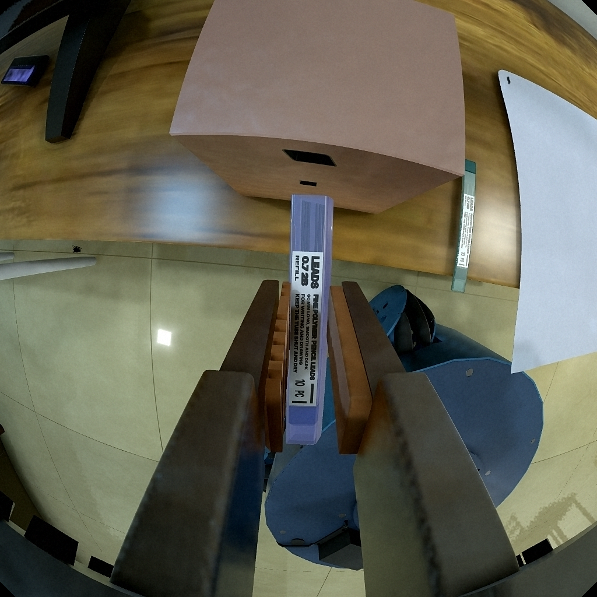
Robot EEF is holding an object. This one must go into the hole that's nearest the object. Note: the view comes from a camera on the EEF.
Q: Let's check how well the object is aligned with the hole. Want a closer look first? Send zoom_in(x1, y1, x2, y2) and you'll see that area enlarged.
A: zoom_in(210, 100, 510, 400)
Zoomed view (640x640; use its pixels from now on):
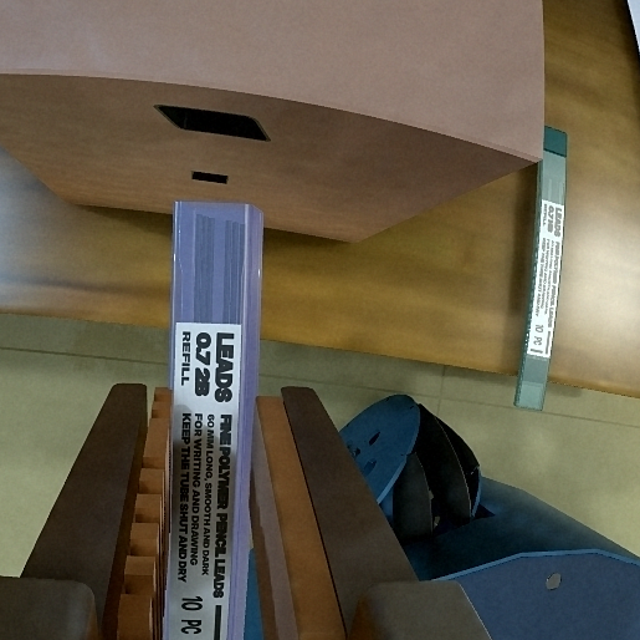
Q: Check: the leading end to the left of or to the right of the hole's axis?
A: Right
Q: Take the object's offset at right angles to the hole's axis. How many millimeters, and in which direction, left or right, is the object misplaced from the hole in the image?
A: 1.9 mm, right
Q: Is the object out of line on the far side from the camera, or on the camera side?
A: On the camera side, 2.1 mm.
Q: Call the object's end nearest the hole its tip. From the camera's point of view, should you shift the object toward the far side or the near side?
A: The far side
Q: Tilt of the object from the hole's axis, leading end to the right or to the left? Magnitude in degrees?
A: 6° left
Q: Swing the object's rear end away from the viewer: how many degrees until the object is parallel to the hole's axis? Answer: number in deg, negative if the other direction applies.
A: 1
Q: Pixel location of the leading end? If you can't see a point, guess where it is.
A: (219, 205)
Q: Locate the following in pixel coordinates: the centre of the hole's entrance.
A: (214, 123)
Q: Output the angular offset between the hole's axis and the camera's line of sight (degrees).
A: 71
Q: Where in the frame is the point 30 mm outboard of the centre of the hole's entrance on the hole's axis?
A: (181, 364)
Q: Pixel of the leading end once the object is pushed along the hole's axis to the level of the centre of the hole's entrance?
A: (231, 119)
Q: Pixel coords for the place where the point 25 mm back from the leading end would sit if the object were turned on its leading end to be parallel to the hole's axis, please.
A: (190, 416)
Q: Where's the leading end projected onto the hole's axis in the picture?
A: (203, 206)
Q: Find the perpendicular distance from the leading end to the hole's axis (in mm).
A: 2.9
